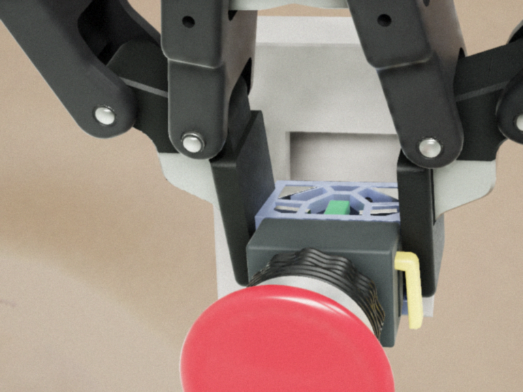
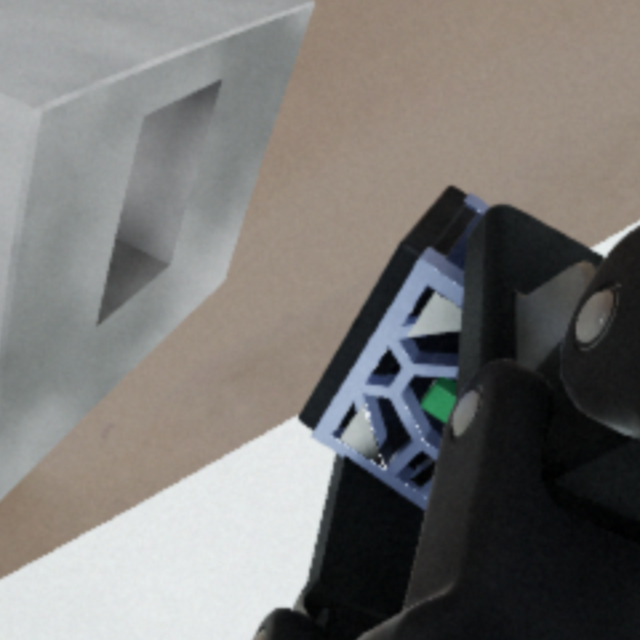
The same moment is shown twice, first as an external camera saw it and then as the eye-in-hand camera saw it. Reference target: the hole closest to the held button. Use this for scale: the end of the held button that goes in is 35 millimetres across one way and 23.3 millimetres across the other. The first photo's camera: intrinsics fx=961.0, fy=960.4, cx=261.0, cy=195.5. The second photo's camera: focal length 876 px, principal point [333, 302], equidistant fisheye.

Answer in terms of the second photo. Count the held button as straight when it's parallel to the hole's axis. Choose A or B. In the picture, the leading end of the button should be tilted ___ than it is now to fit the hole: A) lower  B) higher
A

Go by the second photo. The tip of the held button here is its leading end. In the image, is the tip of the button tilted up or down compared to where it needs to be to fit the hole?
up

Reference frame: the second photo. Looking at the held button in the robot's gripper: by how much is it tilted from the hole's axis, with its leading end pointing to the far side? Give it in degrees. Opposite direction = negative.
-1

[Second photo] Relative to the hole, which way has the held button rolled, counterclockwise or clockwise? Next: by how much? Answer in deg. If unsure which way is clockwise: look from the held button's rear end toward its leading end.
4° counterclockwise

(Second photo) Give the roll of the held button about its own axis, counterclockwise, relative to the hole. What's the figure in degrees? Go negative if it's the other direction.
4

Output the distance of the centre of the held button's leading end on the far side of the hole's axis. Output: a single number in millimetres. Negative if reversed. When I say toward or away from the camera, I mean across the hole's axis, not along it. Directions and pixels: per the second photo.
-4.0

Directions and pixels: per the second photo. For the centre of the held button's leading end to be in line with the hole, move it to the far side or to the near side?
Far side
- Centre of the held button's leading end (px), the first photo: [350, 220]
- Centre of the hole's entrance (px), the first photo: [348, 172]
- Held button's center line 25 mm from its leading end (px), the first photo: [333, 264]
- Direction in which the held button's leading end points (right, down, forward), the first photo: [0.24, -0.38, 0.89]
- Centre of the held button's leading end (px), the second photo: [372, 302]
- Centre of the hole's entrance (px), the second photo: [158, 200]
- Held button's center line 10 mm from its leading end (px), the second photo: [431, 341]
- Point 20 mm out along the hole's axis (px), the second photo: [272, 255]
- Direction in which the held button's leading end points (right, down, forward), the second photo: [-0.83, -0.55, 0.11]
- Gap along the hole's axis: 36.8 mm
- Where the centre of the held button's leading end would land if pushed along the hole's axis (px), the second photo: [150, 196]
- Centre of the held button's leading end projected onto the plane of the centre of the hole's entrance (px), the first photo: [356, 161]
